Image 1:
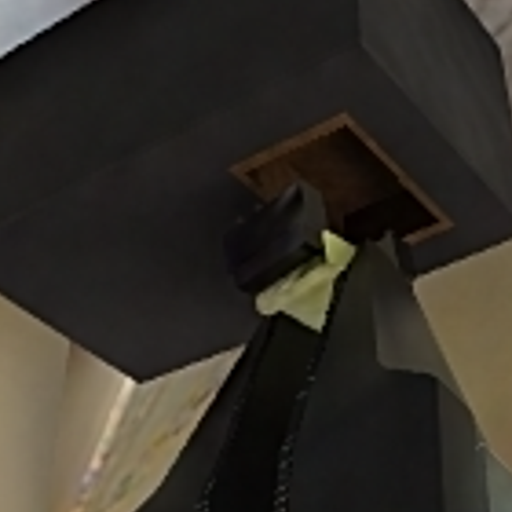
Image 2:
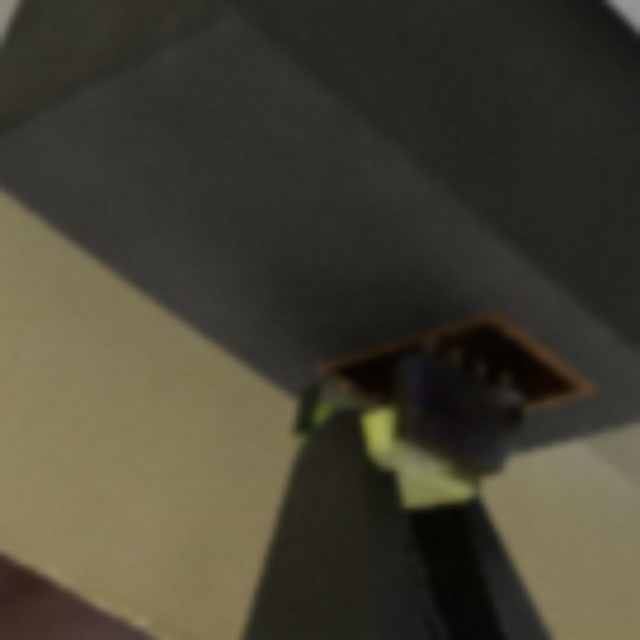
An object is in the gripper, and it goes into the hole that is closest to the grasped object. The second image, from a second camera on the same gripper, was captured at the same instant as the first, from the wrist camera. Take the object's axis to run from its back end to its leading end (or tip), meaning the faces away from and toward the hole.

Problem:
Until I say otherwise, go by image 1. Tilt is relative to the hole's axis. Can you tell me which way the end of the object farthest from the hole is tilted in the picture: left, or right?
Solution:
Right
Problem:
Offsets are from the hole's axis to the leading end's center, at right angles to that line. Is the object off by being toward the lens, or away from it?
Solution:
Away from the lens, 2.5 mm.
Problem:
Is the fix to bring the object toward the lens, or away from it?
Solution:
Toward the lens, 2.5 mm.
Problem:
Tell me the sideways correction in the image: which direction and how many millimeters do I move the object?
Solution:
Right, 3.0 mm
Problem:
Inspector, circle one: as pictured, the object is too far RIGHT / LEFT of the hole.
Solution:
Left
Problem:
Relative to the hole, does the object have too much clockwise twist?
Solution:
No.
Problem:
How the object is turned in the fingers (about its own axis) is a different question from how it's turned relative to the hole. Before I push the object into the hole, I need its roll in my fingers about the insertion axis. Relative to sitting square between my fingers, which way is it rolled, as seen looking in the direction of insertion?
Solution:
Counterclockwise
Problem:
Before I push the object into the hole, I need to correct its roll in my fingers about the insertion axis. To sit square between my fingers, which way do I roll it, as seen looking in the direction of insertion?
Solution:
Clockwise
